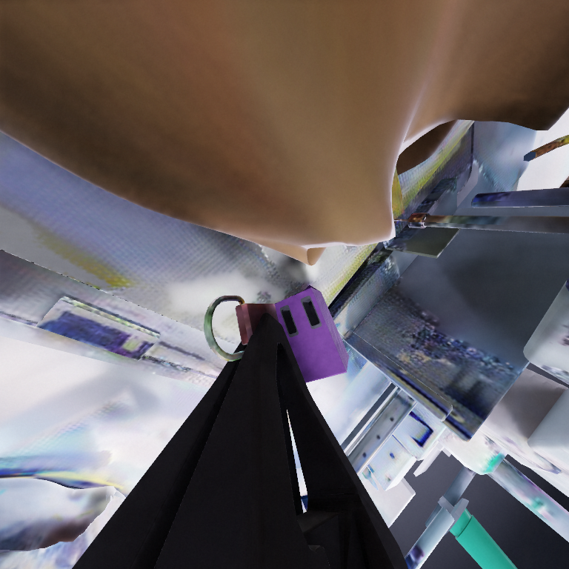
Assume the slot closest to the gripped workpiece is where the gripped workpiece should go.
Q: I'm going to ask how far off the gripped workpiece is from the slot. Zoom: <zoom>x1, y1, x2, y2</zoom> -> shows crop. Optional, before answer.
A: <zoom>170, 220, 330, 380</zoom>
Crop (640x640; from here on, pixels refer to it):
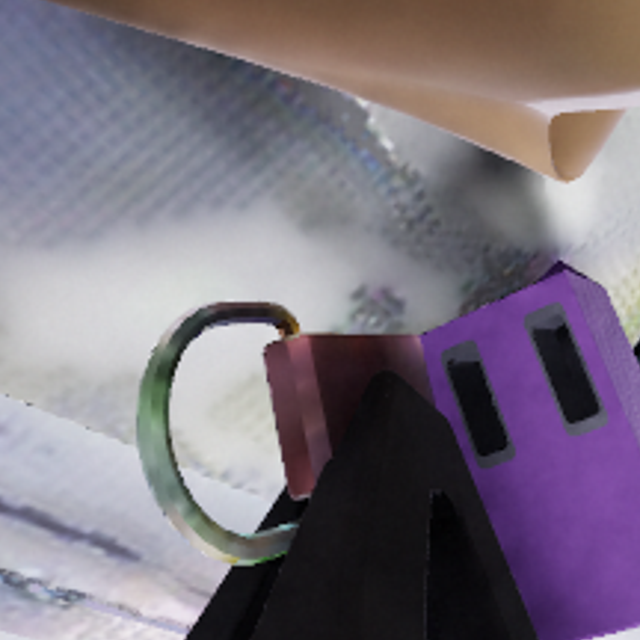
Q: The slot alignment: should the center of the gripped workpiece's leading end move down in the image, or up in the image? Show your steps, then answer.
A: Leading end at (419, 392), slot at (476, 403)
Gap along the axis ≈ 21.3 mm
Pushed straight in, it lands at (475, 385)
Its miss has a component of 18.1 px up in the image
Scale that way ≈ 6.1 px/mm
Offset = 18.1 / 6.1 = 3.0 mm
=> down
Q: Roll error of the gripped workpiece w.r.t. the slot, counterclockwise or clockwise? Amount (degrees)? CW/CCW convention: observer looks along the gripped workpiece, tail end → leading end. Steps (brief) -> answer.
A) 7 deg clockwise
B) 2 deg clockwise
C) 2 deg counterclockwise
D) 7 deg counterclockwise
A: Across its leading end, its midline runs from (406, 336) to (432, 450)
Matched to the slot, that would run from (400, 338) to (438, 448)
So it's rolled about 7° clockwise
=> A
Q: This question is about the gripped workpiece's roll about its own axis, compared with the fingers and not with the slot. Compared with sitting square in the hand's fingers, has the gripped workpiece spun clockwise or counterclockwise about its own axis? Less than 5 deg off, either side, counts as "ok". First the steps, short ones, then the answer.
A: Across its leading end, its midline runs from (406, 336) to (432, 450)
Square in the fingers, that would run from (400, 338) to (438, 448)
So it's rolled about 7° clockwise
=> clockwise
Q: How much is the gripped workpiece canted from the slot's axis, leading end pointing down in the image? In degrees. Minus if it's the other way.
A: -1
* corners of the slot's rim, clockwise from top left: (445, 362), (474, 349), (510, 447), (479, 458)
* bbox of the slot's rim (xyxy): [445, 349, 510, 458]
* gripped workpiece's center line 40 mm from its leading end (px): (207, 431)
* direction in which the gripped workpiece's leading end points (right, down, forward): [0.39, 0.10, 0.92]
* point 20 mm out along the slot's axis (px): (424, 413)
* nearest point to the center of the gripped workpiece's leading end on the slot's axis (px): (420, 414)
